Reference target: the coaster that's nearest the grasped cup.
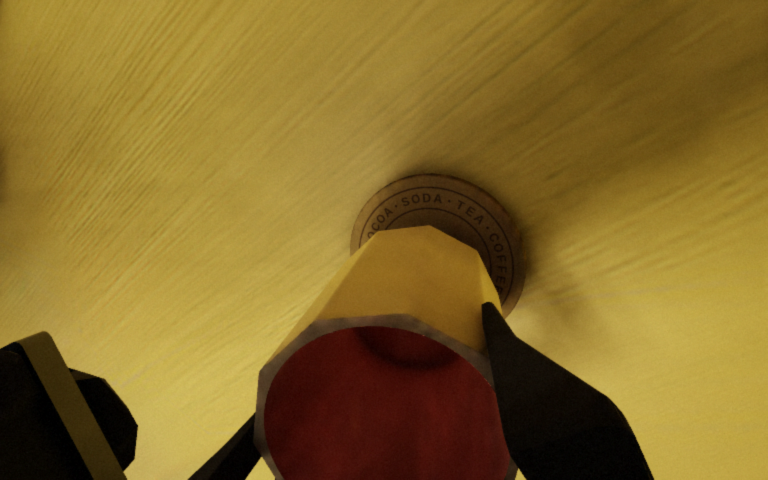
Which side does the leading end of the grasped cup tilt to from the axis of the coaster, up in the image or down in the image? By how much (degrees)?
Down, 5°
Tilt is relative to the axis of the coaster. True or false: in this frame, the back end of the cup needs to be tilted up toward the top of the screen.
False
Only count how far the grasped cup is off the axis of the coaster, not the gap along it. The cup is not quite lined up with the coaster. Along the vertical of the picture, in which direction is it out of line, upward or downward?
Downward
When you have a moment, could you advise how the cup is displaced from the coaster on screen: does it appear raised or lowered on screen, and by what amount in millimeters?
Lowered, 10.7 mm
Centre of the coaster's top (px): (431, 264)
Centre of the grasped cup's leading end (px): (415, 301)
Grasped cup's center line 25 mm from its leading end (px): (410, 323)
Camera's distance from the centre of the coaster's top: 25.5 cm
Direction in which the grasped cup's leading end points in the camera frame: [0.16, -0.28, 0.95]
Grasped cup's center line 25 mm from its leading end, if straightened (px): (400, 326)
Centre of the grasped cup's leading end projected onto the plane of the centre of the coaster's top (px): (427, 281)
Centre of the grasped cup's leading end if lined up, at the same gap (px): (419, 282)
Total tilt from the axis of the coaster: 12°
